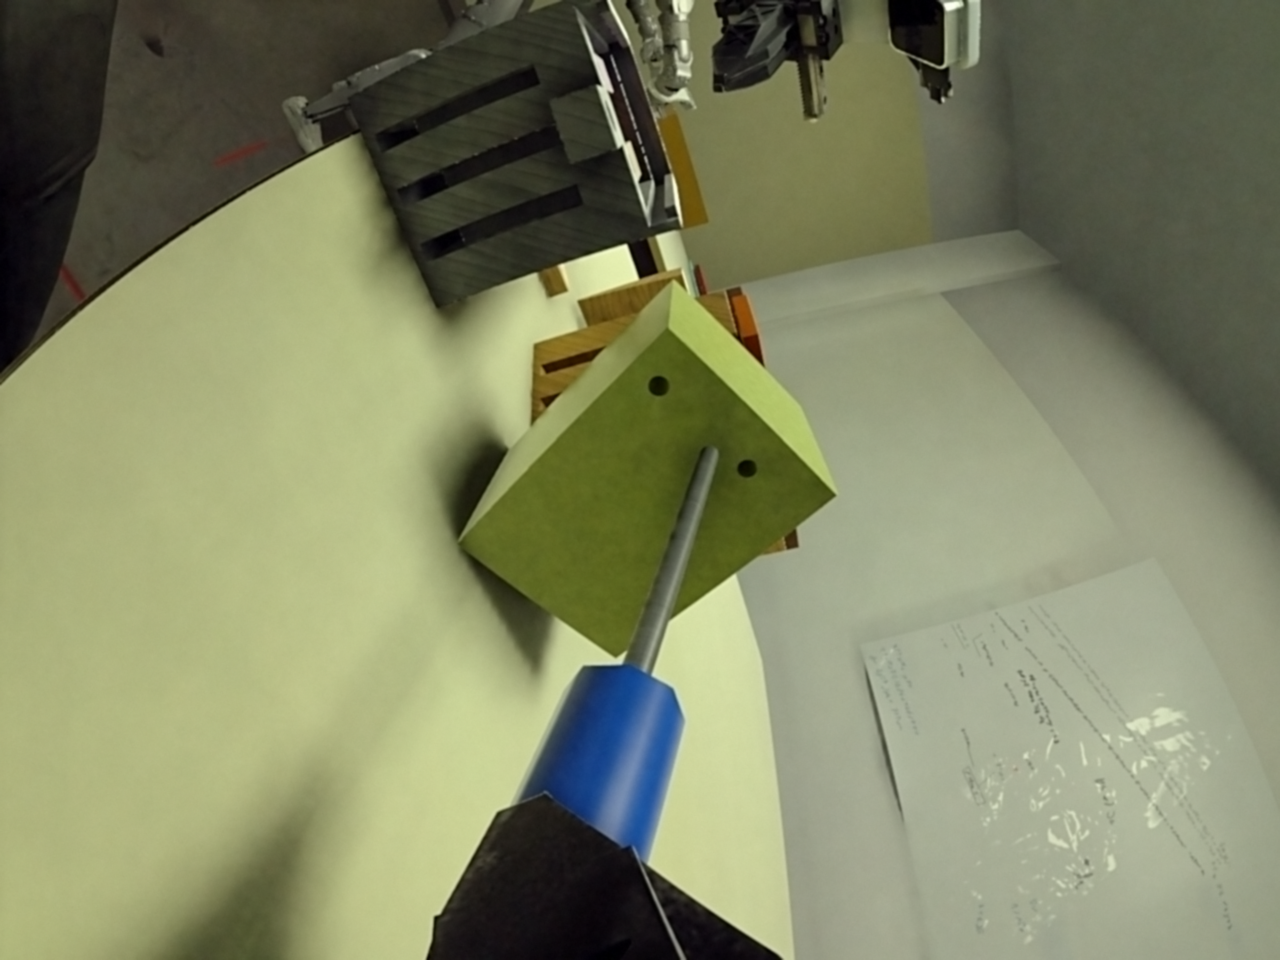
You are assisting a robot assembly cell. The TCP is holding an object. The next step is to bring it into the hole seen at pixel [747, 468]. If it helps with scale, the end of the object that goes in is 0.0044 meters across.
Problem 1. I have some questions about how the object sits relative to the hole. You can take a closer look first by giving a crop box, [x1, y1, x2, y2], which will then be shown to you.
[640, 380, 810, 550]
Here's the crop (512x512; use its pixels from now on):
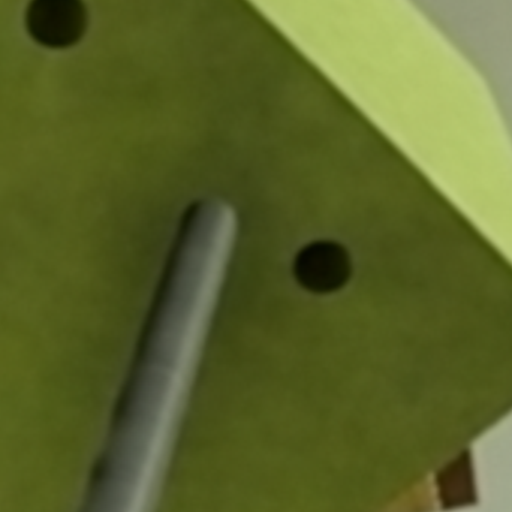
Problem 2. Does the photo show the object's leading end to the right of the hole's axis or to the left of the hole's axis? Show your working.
Leading end at (211, 214), hole at (323, 267)
Gap along the axis ≈ 2.7 mm
Pushed straight in, it lands at (210, 199)
Its miss has a component of 102.8 px to the left
Scale that way ≈ 12.39 px/mm
Offset = 102.8 / 12.39 = 8.3 mm
Final answer: Left
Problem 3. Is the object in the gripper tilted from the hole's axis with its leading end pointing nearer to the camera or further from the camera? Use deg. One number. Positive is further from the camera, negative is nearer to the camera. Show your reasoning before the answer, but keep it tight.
Leading end at (211, 214)
30 mm back along its center line: (147, 410)
If it were straight, that would be at (226, 426)
The difference has a component of 21.7 px nearer to the camera
At about 13.14 px/mm, that's 21.7 / 13.14 = 1.7 mm
Its rear end leans asin(1.7 / 30) = 3° that way, so its leading end points further from the camera
Final answer: 3
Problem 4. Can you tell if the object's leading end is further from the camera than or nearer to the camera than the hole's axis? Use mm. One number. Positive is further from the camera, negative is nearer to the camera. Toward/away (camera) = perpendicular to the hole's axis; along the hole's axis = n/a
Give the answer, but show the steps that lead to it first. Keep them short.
Leading end at (211, 214), hole at (323, 267)
Gap along the axis ≈ 2.7 mm
Pushed straight in, it lands at (210, 199)
Its miss has a component of 82.0 px nearer to the camera
Scale that way ≈ 11.03 px/mm
Offset = 82.0 / 11.03 = 7.4 mm
Final answer: -7.4
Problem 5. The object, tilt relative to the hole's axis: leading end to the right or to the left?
Right
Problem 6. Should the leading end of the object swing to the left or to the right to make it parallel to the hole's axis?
Left
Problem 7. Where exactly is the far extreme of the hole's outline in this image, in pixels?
(326, 294)
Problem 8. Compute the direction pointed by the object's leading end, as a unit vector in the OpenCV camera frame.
[0.24, -0.46, 0.86]
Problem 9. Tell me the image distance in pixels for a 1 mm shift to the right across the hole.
12.2
